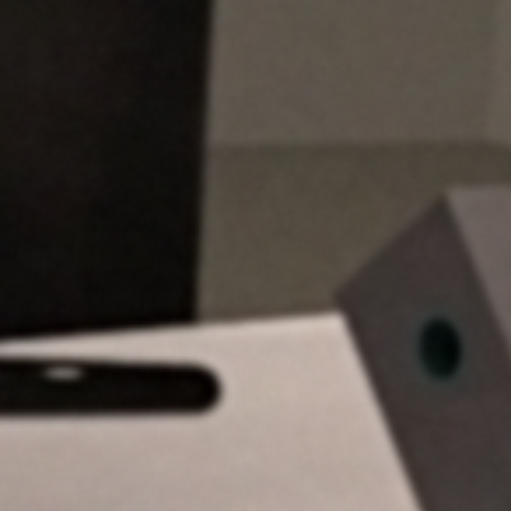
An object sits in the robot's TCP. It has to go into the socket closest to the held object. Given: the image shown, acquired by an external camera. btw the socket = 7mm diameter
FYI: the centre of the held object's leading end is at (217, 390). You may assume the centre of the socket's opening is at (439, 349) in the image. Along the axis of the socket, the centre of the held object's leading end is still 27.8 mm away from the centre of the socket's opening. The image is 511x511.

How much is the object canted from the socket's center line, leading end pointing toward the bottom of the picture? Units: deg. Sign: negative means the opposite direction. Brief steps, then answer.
Leading end at (217, 390)
10 mm back along its center line: (135, 389)
If it were straight, that would be at (134, 399)
The difference has a component of 10.2 px toward the top of the picture
At about 10.18 px/mm, that's 10.2 / 10.18 = 1.0 mm
Its tail end leans asin(1.0 / 10) = 6° that way, so its leading end points toward the bottom of the picture
Answer: 6
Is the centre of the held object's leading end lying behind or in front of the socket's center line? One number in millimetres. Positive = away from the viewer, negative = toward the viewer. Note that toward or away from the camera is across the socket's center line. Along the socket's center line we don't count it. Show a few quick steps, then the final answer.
Leading end at (217, 390), socket at (439, 349)
Gap along the axis ≈ 27.8 mm
Pushed straight in, it lands at (424, 367)
Its miss has a component of 17.0 px away from the viewer
Scale that way ≈ 5.99 px/mm
Offset = 17.0 / 5.99 = 2.8 mm
Answer: 2.8
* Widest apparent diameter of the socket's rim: 65 px
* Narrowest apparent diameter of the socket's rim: 42 px
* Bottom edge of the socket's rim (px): (443, 381)
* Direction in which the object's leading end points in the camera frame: [0.67, -0.02, 0.75]
